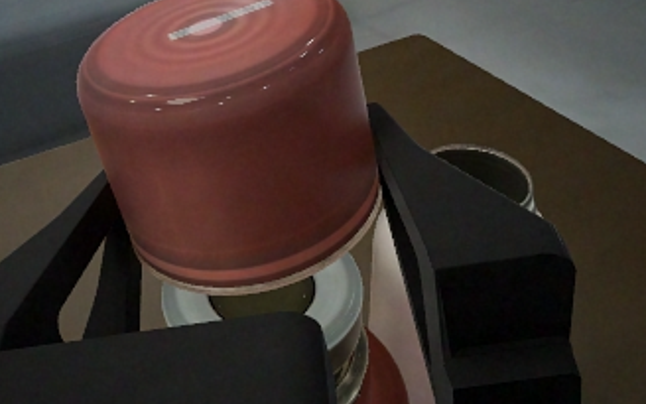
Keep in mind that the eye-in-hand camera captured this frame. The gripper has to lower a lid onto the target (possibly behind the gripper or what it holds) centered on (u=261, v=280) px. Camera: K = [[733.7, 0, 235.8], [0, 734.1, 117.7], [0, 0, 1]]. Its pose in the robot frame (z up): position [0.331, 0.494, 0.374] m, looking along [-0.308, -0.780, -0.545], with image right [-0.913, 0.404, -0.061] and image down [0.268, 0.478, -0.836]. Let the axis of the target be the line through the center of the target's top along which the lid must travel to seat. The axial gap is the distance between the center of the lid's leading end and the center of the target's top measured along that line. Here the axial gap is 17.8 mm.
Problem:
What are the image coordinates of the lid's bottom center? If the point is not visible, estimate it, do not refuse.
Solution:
[253, 200]
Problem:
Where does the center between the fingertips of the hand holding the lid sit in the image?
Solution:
[247, 148]
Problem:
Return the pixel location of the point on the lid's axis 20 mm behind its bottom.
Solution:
[235, 135]
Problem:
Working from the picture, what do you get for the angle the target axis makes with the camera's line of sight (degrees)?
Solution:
44°
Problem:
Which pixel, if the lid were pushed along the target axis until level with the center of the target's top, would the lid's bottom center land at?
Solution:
[256, 252]
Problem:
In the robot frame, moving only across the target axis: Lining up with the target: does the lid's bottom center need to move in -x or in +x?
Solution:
+x
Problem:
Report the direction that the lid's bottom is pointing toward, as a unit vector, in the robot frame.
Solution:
[-0.14, 0.08, -0.99]
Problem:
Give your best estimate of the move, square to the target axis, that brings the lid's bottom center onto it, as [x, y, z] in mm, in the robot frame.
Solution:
[3.2, 9.4, 0.0]
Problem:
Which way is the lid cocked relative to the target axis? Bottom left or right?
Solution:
Right
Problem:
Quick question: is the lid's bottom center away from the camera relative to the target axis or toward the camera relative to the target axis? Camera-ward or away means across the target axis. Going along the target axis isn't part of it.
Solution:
Away
